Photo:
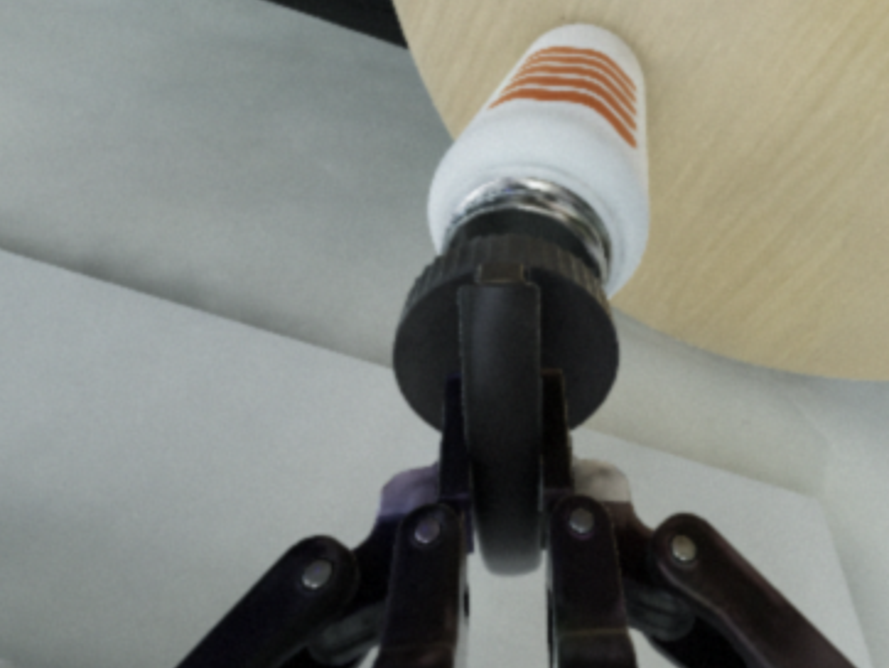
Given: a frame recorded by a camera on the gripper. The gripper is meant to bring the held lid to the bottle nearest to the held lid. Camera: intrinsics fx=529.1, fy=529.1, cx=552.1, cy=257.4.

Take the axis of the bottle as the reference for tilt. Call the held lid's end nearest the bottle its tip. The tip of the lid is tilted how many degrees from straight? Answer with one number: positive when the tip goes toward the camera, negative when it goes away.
-10°
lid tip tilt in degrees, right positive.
-9
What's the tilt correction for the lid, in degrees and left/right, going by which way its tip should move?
9° right
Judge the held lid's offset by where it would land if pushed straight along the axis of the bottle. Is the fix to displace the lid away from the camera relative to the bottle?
No
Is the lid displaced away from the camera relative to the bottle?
Yes
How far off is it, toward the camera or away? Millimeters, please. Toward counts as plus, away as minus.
-8.8 mm
